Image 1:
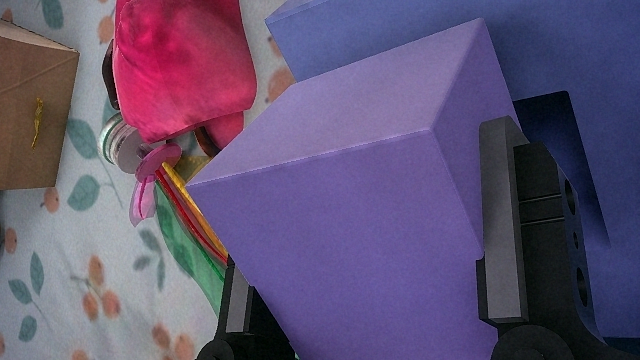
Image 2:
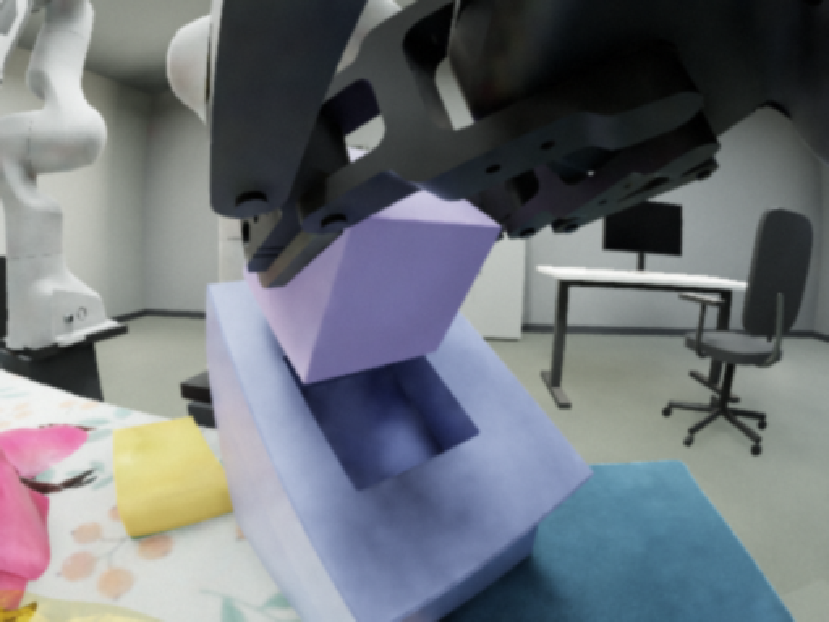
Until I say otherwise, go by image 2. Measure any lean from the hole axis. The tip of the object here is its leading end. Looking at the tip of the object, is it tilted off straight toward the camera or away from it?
Toward
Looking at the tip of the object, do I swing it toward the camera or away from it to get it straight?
Away
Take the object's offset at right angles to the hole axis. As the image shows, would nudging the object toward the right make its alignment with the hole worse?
No
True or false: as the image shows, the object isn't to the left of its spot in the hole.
False
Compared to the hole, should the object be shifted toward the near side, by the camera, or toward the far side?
Toward the near side, 14 mm.
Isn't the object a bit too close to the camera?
No
